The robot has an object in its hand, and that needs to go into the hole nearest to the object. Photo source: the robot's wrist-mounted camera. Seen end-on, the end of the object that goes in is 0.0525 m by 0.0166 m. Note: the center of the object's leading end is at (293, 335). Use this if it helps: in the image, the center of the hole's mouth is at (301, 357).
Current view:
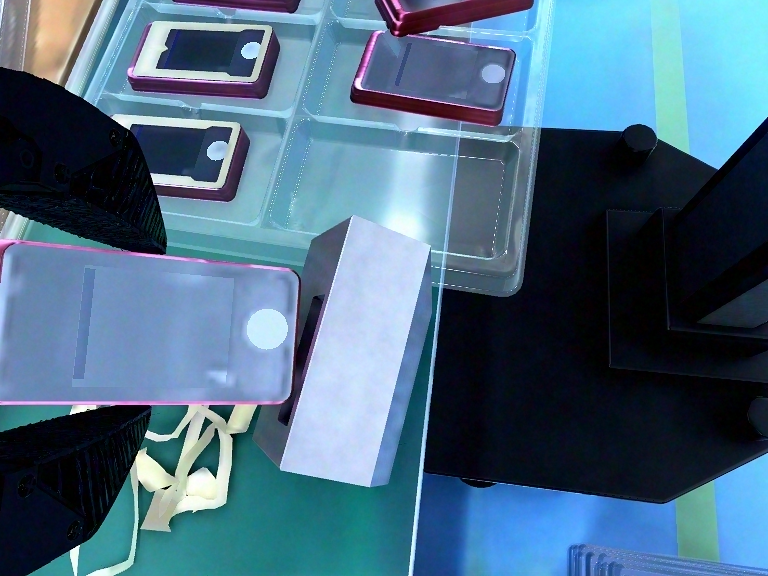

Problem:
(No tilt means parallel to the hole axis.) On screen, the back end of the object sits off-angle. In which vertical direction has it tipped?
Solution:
Down

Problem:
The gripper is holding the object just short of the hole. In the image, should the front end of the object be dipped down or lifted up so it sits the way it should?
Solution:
down
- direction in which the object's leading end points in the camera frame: [0.91, 0.09, 0.40]

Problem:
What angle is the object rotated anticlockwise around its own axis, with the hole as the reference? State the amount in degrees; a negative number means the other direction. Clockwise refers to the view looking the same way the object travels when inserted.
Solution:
-1
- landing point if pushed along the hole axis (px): (307, 339)
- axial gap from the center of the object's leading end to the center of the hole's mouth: 6.0 mm
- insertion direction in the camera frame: [0.88, 0.31, 0.36]
